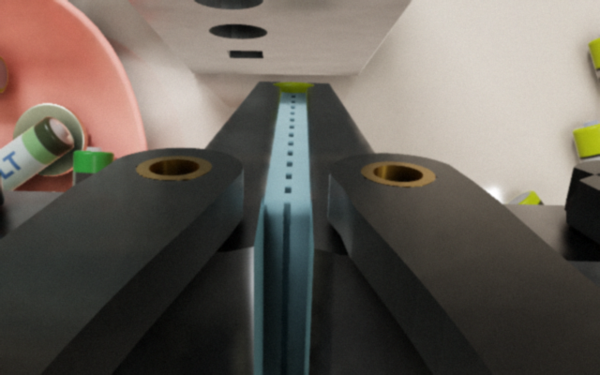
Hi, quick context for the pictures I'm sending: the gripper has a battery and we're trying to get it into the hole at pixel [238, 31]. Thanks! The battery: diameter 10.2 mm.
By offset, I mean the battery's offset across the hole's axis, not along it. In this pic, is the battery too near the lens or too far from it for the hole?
Too near
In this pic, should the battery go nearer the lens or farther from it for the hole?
Farther
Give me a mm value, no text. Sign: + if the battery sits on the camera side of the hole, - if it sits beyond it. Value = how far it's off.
4
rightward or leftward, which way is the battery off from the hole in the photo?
rightward
